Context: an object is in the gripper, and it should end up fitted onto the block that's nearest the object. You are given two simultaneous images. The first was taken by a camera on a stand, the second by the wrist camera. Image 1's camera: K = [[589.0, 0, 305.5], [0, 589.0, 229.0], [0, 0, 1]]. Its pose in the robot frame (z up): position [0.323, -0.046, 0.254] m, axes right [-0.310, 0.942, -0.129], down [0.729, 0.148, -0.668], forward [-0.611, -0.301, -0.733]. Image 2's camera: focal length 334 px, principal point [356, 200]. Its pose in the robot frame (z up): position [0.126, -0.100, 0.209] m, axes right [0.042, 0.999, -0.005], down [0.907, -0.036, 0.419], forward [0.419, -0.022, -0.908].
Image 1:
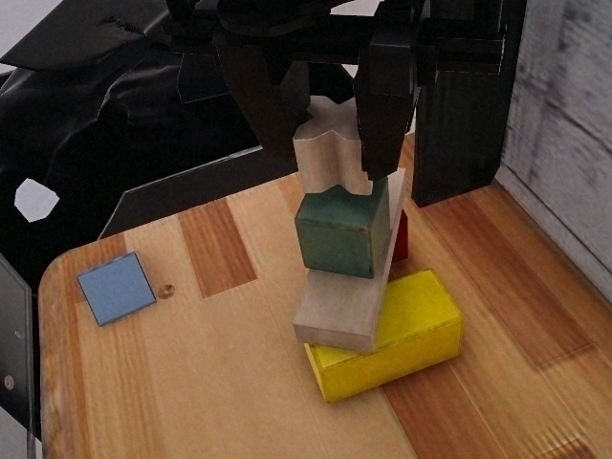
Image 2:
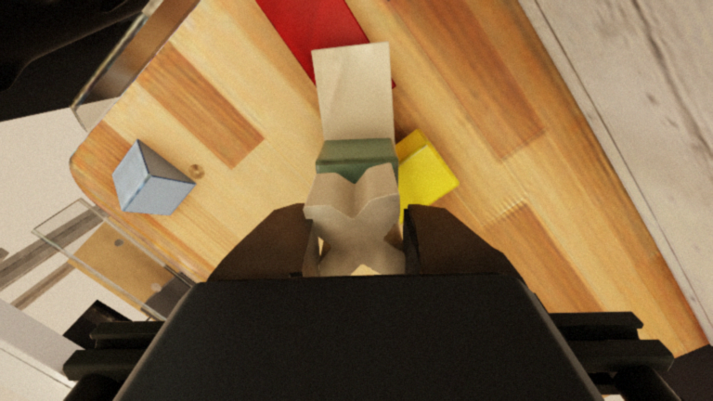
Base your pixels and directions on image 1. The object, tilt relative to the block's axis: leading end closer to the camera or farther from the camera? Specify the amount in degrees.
0°

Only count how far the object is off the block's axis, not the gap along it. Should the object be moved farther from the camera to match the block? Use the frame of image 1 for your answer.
No

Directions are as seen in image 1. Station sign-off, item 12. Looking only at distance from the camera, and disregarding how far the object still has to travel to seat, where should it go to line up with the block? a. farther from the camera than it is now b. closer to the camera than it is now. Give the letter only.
b

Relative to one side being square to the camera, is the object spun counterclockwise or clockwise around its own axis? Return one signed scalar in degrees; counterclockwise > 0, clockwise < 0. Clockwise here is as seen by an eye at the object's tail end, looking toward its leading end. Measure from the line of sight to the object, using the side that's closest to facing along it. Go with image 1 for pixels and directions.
-14

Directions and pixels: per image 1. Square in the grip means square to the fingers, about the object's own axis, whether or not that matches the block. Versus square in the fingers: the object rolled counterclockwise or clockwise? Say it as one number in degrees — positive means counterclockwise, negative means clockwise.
7

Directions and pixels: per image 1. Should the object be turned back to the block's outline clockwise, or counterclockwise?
clockwise

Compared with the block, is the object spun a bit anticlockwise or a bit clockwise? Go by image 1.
anticlockwise

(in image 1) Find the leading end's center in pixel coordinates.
[342, 171]

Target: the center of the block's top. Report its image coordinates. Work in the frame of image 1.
[341, 196]

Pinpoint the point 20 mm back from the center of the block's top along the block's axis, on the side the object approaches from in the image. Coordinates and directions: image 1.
[336, 155]

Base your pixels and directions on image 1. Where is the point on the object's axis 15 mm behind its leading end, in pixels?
[338, 138]

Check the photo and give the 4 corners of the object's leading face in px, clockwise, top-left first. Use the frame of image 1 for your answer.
[315, 148], [379, 149], [371, 196], [302, 193]

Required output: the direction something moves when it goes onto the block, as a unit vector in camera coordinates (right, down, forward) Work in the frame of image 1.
[0.13, 0.67, 0.73]

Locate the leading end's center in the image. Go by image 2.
[358, 203]

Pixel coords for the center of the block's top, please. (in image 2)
[358, 199]

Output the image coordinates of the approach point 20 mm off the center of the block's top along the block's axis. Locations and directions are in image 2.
[358, 226]

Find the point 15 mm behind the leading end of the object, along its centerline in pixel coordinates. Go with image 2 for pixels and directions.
[358, 225]

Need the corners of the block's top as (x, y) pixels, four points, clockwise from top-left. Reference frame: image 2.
[314, 160], [399, 157], [398, 233], [321, 236]

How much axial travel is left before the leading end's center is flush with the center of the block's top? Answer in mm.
10 mm

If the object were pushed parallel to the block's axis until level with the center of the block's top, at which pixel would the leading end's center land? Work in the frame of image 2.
[358, 191]

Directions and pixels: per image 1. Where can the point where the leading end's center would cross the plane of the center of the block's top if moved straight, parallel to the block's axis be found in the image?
[344, 190]
